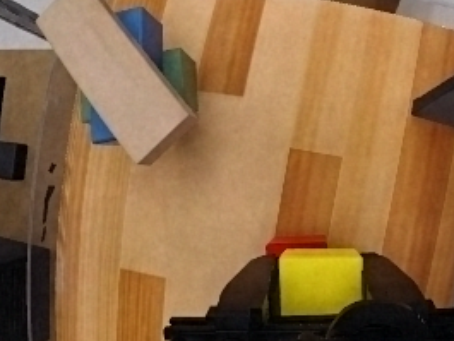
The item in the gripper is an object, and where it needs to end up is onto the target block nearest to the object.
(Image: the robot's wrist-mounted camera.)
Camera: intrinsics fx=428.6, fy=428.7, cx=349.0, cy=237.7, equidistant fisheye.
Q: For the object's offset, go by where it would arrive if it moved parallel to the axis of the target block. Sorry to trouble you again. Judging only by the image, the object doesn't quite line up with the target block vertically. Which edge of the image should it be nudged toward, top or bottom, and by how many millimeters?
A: Bottom, 1 mm

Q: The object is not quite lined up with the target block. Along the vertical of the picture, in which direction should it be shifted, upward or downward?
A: Downward

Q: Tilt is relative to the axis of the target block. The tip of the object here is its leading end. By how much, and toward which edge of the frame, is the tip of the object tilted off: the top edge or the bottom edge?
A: 3.9° toward the bottom edge

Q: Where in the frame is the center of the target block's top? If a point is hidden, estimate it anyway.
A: (297, 273)

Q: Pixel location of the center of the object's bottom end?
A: (320, 283)

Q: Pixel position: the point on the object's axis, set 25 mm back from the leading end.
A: (321, 294)

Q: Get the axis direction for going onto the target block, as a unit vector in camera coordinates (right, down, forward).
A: [-0.07, -0.13, 0.99]

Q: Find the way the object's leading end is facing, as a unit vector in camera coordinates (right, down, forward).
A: [-0.08, -0.07, 0.99]

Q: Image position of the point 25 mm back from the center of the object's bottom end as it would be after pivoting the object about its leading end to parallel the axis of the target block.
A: (320, 299)

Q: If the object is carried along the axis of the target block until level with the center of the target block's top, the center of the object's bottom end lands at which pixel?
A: (320, 270)

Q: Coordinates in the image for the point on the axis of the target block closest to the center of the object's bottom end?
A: (294, 286)
